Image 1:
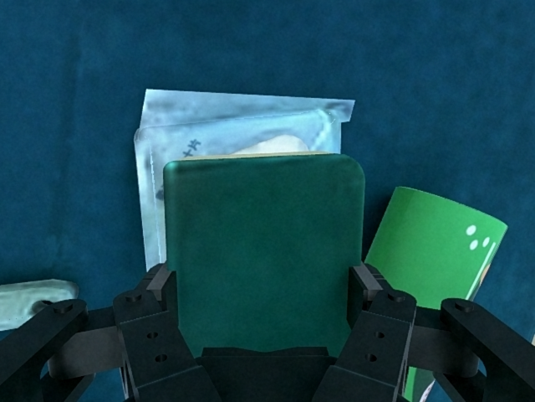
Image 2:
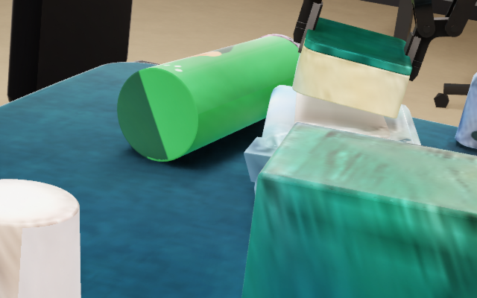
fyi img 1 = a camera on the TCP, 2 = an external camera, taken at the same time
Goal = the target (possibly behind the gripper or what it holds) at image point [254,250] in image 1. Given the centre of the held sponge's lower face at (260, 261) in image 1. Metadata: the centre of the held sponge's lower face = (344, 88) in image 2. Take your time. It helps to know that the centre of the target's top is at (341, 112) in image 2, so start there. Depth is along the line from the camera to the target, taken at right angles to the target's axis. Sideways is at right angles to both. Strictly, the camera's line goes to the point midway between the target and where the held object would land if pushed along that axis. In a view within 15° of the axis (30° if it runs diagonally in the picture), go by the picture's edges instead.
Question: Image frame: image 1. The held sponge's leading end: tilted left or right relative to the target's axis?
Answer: Right
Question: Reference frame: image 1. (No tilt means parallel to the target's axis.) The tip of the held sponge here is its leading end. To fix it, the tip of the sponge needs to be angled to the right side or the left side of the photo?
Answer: It needs to be angled to the left side.
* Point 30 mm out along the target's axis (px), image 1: (264, 269)
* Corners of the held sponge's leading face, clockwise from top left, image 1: (178, 151), (339, 151), (331, 357), (187, 363)
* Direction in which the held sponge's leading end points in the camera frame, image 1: [-0.07, -0.17, 0.98]
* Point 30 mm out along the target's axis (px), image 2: (347, 72)
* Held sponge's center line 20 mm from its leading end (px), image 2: (352, 62)
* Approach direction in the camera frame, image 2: [-0.12, 0.94, 0.31]
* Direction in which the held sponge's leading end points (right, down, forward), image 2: [-0.25, 0.92, 0.30]
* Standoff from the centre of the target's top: 18 mm
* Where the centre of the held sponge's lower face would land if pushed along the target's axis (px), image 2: (341, 112)
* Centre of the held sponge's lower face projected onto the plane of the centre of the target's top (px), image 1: (254, 250)
